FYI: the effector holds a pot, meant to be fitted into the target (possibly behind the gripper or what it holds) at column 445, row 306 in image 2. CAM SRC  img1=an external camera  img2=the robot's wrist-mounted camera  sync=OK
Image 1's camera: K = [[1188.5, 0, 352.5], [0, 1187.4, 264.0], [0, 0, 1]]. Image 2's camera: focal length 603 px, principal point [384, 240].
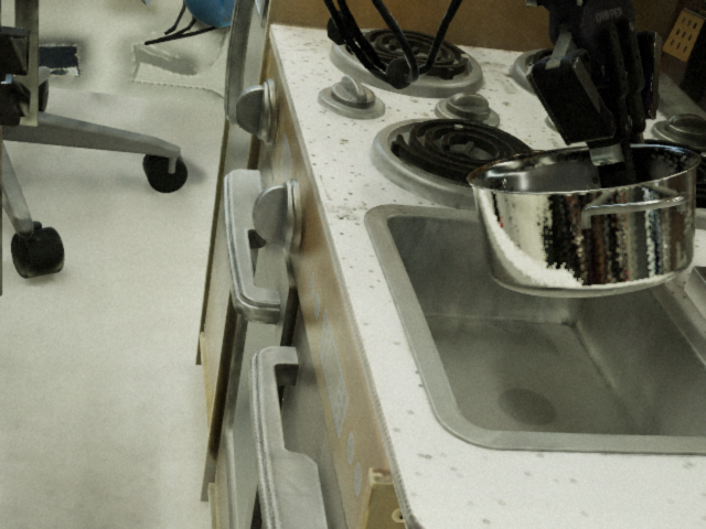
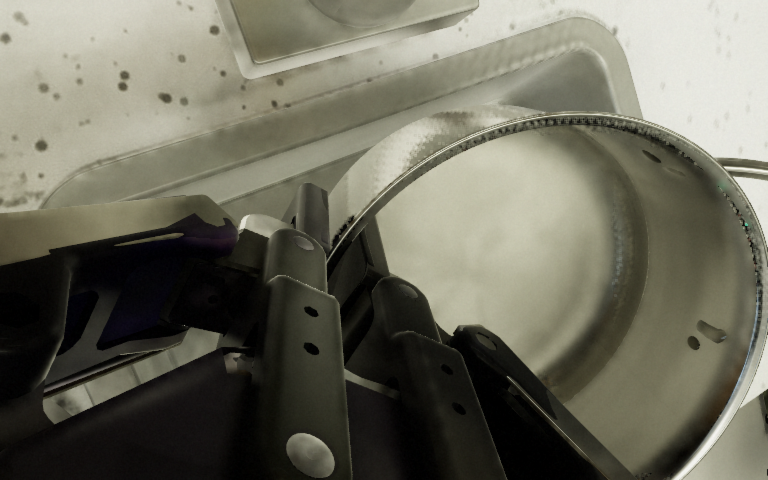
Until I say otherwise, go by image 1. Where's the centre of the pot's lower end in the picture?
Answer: [589, 272]
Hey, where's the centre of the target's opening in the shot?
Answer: [549, 313]
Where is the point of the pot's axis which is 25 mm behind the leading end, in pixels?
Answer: [586, 230]
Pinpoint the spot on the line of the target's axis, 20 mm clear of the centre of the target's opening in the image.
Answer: [557, 284]
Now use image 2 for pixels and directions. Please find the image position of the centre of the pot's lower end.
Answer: [467, 272]
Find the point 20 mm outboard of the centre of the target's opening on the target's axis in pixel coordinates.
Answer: [471, 313]
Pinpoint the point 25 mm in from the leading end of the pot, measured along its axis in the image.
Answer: [493, 303]
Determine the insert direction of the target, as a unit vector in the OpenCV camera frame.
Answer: [-0.39, -0.02, 0.92]
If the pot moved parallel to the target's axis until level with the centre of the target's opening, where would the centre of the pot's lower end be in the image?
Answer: [430, 267]
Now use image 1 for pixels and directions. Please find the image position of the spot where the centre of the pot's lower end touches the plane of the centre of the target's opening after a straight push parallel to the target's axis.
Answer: [576, 314]
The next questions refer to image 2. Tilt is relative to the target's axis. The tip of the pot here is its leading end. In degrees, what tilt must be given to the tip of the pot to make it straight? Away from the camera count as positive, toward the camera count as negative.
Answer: -6.9°
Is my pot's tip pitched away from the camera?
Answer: Yes.
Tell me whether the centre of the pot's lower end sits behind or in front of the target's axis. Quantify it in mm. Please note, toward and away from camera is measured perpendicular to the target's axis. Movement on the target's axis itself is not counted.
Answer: 10 mm in front
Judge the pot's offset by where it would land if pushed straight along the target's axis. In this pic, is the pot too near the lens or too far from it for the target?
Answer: Too near
